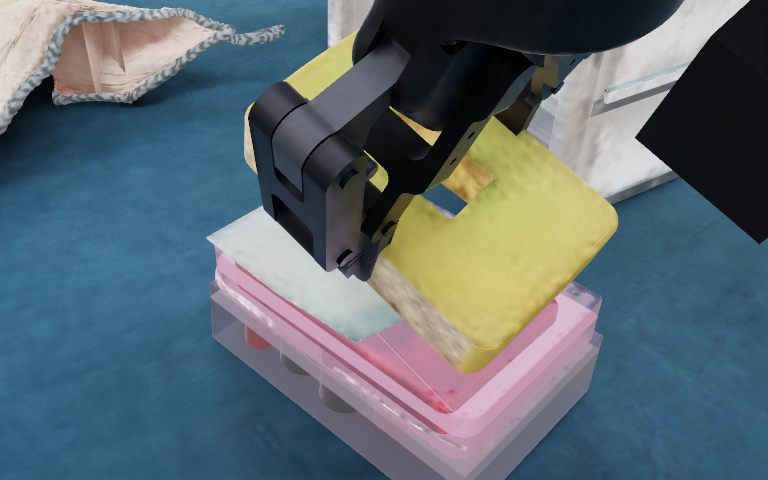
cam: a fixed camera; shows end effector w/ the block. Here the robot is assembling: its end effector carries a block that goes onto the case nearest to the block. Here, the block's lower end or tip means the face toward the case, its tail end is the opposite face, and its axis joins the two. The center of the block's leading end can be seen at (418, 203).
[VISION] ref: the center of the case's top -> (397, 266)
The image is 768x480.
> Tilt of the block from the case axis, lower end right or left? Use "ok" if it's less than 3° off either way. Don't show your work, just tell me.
Left
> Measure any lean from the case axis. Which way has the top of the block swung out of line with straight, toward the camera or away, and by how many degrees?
Toward the camera, 22.4°
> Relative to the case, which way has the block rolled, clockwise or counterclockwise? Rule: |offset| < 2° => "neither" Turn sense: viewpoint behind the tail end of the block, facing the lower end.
neither
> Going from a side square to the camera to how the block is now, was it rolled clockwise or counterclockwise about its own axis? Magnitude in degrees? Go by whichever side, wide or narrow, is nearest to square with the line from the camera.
Clockwise, 25.4°
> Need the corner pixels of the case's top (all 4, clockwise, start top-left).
(198, 239), (347, 152), (605, 295), (468, 428)
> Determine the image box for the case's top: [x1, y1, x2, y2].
[198, 152, 605, 428]
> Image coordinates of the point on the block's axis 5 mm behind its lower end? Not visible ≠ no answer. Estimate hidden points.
(421, 196)
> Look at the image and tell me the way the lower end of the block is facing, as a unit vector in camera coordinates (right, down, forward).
[-0.15, 0.45, 0.88]
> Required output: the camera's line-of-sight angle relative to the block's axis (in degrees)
31.2°
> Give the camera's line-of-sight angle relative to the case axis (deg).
48.1°
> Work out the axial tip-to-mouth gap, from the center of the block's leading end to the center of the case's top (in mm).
29.3 mm
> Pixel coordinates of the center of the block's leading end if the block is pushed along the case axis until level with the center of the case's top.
(413, 267)
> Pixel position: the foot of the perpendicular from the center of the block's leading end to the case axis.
(400, 203)
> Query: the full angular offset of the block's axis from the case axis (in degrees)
23.8°
